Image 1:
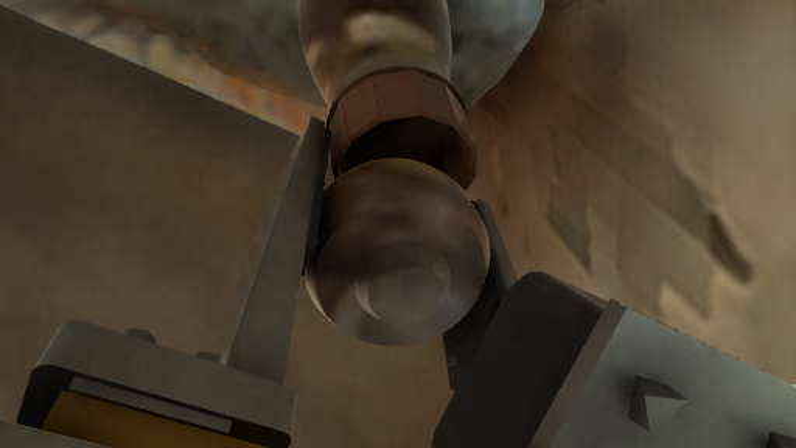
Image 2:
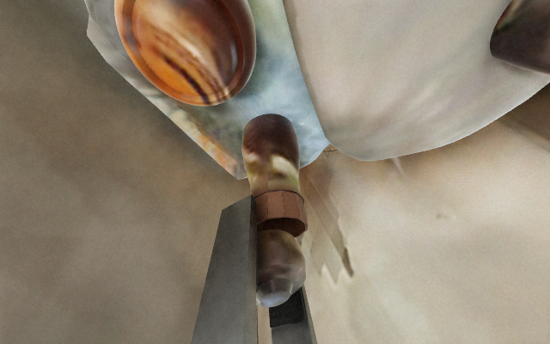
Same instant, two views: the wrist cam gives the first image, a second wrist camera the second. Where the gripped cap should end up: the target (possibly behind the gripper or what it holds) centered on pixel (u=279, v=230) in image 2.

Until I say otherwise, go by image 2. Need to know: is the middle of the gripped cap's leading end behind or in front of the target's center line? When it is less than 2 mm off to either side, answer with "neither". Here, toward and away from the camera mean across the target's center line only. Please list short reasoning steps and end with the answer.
Image 2: leading end at (265, 252), target at (279, 230)
Image 1: leading end at (390, 234), target at (405, 172)
Let g be the gap along the axis, d the offset away from image 2's camera, and s the offset to the right in image 2
s ≈ -9.8 mm
In image 2 it looks 12.3 mm out along the axis: 0.92 g + 0.4 d + 0.02 s = 12.3
In image 1 it looks 14.3 mm out along the axis: 0.66 g + 0.7 d - 0.25 s = 14.3
Solving: g = 10.5 mm, d = 7.0 mm
=> behind
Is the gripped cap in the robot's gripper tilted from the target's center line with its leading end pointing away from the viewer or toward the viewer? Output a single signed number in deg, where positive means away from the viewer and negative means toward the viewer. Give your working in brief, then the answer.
If it were straight, the gripped cap would be seen about 72° from end-on
It's seen about 56° from end-on
Its rear end leans 72 - 56 = 16° toward the viewer, so its leading end points away from the viewer
=> 16
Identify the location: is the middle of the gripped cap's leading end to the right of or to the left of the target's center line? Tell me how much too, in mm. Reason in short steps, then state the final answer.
Leading end at (265, 252), target at (279, 230)
Gap along the axis ≈ 10.7 mm
Pushed straight on, it lands at (264, 236)
Its miss has a component of 15.2 px to the left
Scale that way ≈ 1.56 px/mm
Offset = 15.2 / 1.56 = 9.7 mm
=> 9.7 mm left
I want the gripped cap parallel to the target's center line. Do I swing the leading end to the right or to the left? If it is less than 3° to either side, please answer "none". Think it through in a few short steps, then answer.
Leading end at (265, 252)
20 mm back along its center line: (272, 286)
If it were straight, that would be at (267, 291)
The difference has a component of 6.1 px to the right
At about 1.88 px/mm, that's 6.1 / 1.88 = 3.2 mm
Its rear end leans asin(3.2 / 20) = 9° that way, so its leading end points to the left
=> right
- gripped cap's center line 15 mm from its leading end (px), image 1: (398, 266)
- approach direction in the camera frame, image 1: [-0.13, -0.72, 0.68]
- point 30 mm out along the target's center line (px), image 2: (285, 285)
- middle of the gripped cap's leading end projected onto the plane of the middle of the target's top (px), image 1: (385, 205)
